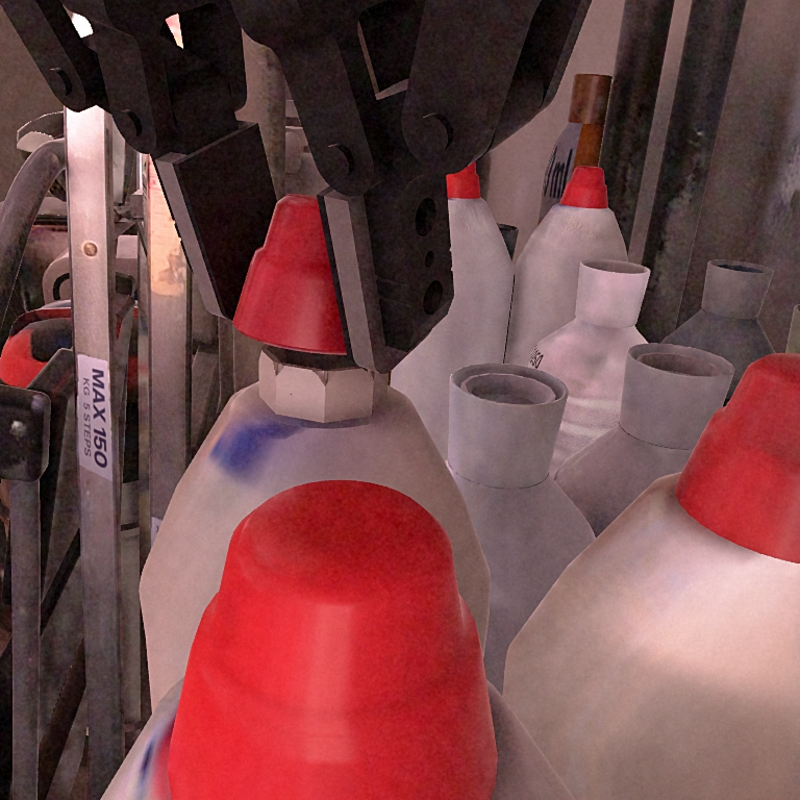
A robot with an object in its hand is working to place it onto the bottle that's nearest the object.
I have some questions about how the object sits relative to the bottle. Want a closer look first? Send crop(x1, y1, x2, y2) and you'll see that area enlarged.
crop(160, 180, 430, 450)
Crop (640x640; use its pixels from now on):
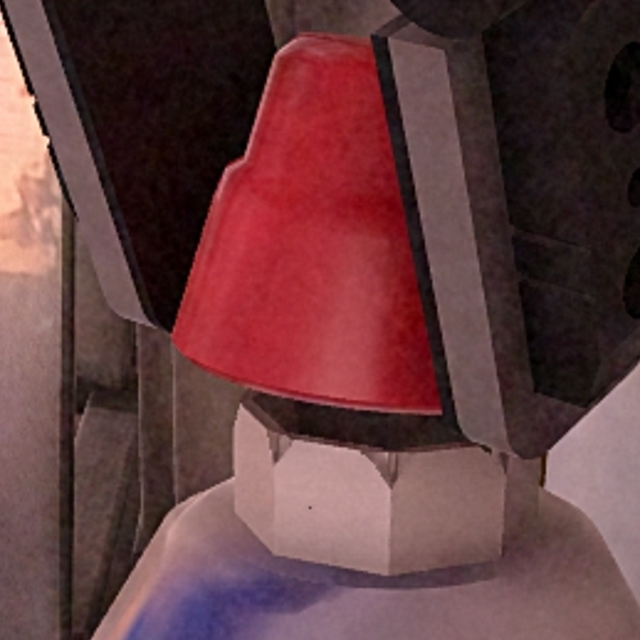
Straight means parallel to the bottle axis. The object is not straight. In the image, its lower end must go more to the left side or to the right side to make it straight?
right
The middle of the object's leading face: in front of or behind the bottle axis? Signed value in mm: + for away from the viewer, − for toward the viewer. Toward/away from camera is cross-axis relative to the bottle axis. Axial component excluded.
-3
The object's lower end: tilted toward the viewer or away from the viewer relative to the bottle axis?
Toward
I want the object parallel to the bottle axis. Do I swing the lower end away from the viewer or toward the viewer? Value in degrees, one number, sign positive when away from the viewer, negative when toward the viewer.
+4
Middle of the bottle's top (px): (390, 401)
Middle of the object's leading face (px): (367, 363)
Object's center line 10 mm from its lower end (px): (378, 254)
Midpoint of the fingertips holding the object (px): (367, 278)
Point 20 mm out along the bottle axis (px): (396, 188)
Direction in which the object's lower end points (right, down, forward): [-0.13, 0.94, 0.30]
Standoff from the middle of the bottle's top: 5 mm
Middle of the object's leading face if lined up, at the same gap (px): (391, 354)
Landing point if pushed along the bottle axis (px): (366, 411)
